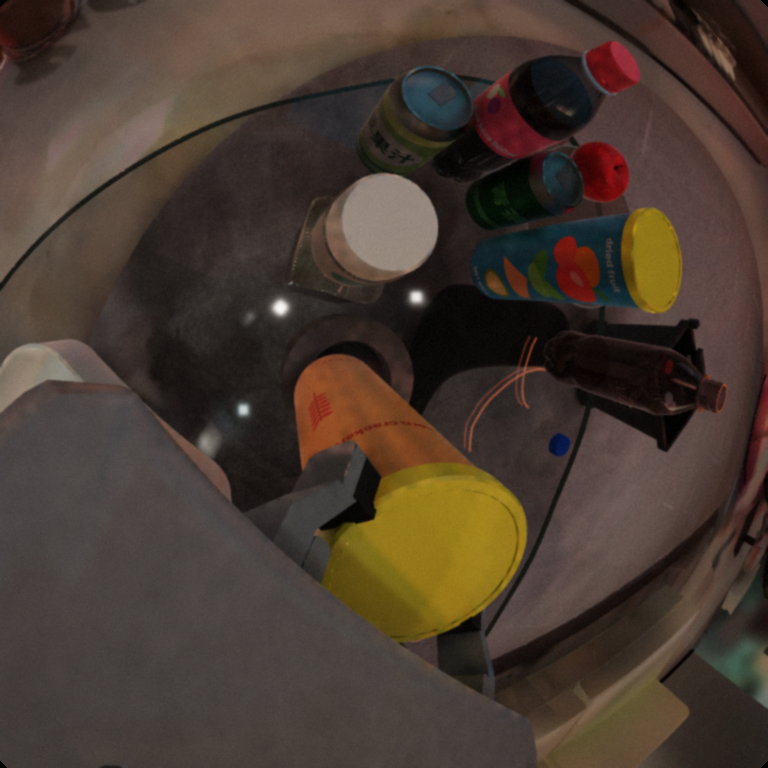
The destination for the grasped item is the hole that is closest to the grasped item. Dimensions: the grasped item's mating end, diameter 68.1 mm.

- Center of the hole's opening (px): (350, 384)
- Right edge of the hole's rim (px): (391, 381)
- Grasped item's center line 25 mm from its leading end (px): (341, 405)
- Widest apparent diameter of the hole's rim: 86 px
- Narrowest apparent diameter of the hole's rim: 81 px
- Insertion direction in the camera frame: [-0.31, -0.22, 0.93]
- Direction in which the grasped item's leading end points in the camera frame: [-0.26, -0.25, 0.93]
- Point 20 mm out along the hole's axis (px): (356, 389)
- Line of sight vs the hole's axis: 18 degrees

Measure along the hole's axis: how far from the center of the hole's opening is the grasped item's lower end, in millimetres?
Can't tell exactly from this far: roughly 0 to 17 mm. A closer look would help.
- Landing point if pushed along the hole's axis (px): (334, 392)

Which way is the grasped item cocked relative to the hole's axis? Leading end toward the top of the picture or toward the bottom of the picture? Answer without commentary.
Up

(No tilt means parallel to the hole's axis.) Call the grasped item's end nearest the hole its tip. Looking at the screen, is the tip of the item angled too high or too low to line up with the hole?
Too high

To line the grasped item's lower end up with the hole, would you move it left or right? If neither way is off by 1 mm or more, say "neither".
Right

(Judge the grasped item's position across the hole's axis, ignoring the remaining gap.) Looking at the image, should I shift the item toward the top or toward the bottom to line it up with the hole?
Shift it toward the top of the image.
